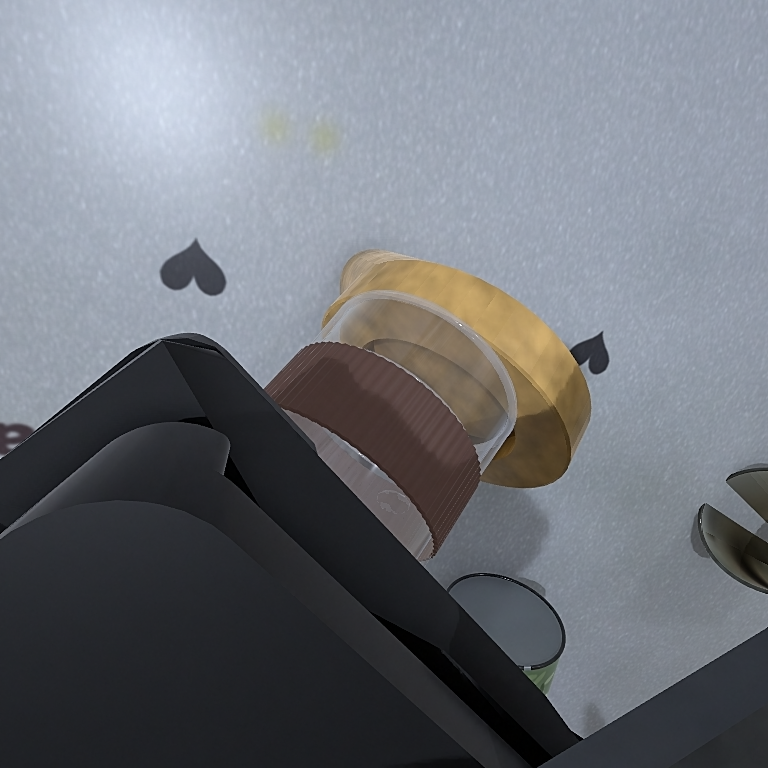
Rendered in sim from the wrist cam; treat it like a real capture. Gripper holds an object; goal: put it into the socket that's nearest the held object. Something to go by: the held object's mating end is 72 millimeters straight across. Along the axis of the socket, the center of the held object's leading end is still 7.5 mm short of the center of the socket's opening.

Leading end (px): [418, 377]
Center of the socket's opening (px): [431, 404]
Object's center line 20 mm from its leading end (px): [388, 417]
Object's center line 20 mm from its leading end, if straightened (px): [387, 420]
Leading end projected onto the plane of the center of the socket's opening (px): [429, 362]
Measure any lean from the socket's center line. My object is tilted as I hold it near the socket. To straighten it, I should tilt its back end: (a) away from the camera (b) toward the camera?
a
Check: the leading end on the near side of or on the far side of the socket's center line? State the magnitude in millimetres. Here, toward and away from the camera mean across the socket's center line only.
27.3 mm to the near side
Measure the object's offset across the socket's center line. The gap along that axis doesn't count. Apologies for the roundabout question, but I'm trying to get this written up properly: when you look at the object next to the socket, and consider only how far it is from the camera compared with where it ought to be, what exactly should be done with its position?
Move it farther from the camera
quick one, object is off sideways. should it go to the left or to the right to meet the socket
to the right
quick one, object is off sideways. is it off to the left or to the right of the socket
to the left
